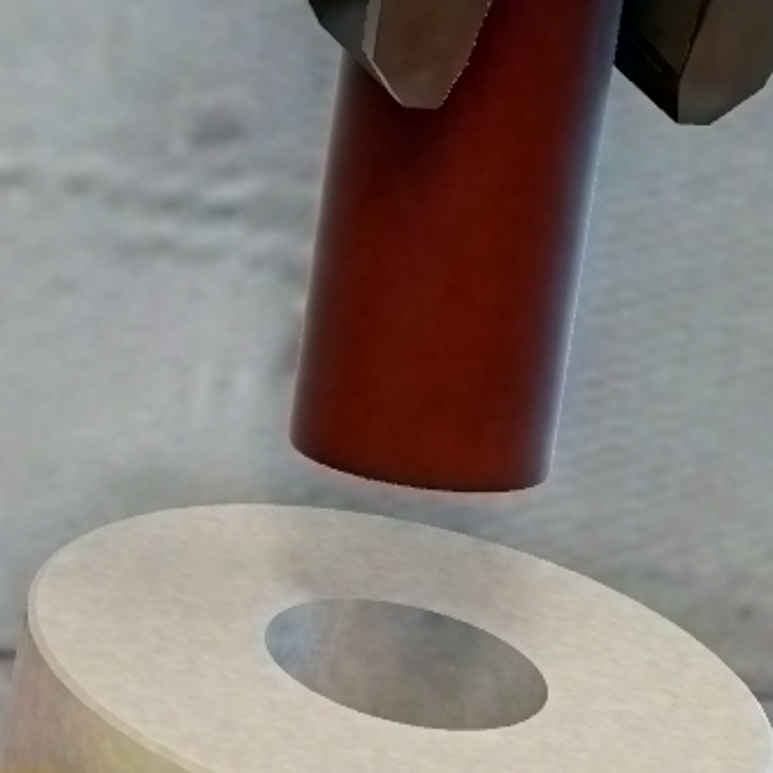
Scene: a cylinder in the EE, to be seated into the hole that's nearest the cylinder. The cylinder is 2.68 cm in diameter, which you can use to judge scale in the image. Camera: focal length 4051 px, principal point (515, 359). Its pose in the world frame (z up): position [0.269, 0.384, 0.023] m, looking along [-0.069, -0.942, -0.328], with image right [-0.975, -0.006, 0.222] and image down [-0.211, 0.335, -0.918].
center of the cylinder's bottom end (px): (418, 458)
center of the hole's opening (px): (406, 662)
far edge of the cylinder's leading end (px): (427, 427)
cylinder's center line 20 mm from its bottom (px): (446, 265)
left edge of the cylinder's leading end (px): (287, 438)
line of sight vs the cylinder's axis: 76.0°
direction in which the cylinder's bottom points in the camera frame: [-0.14, 0.97, 0.21]
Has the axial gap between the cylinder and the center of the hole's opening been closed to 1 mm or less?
no
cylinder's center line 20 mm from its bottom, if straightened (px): (461, 274)
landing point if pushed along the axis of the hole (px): (377, 631)
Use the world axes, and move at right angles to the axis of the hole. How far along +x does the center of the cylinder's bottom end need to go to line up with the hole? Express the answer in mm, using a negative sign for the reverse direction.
-3.2
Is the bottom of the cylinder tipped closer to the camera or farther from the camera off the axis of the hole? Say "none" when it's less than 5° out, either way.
closer
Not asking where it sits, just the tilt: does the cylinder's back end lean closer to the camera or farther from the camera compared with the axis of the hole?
farther
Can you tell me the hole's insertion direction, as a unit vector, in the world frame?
[0.00, 0.00, -1.00]
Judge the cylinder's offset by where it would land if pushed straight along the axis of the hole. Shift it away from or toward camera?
Toward
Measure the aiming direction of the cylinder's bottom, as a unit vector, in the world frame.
[-0.08, 0.12, -0.99]
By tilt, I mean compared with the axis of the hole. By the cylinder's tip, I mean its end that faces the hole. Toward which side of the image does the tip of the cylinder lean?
Right
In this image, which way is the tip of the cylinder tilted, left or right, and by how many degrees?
Right, 4.9 degrees
